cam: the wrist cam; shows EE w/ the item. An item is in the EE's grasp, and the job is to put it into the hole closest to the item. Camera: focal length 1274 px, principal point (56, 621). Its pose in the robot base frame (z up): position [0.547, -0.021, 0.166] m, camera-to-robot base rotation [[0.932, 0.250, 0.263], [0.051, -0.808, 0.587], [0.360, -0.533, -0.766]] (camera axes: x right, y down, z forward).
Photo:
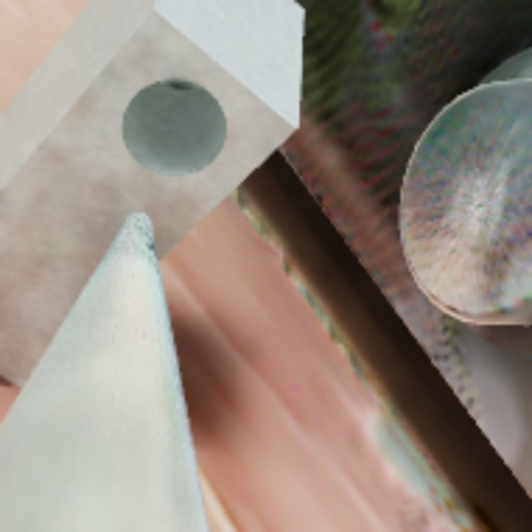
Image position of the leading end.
(140, 216)
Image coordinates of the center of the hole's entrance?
(174, 129)
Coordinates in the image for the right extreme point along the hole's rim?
(226, 137)
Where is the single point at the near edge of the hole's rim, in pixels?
(182, 79)
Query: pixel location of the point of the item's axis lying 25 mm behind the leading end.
(121, 316)
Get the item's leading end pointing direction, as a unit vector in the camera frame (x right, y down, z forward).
[0.15, -0.78, 0.60]
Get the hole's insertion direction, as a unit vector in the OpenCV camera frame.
[0.14, -0.78, 0.61]
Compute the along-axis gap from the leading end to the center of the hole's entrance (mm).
6.2
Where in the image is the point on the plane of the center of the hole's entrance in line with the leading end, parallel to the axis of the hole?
(144, 193)
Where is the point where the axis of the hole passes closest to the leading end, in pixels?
(170, 151)
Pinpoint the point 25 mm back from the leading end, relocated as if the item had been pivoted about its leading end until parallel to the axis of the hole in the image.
(123, 316)
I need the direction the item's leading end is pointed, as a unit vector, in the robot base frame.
[0.10, 0.99, 0.01]
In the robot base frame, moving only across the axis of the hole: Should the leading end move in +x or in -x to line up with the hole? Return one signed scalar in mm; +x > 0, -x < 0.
-0.5
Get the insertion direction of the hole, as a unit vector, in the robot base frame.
[0.10, 1.00, 0.00]
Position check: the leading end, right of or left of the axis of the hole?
Left
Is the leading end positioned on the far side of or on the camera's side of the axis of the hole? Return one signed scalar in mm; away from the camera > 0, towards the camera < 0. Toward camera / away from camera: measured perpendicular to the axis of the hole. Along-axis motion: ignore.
12.0
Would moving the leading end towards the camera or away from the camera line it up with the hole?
Towards
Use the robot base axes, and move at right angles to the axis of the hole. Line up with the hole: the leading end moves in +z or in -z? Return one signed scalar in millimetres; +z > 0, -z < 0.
12.3
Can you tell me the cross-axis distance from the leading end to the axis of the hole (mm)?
12.3
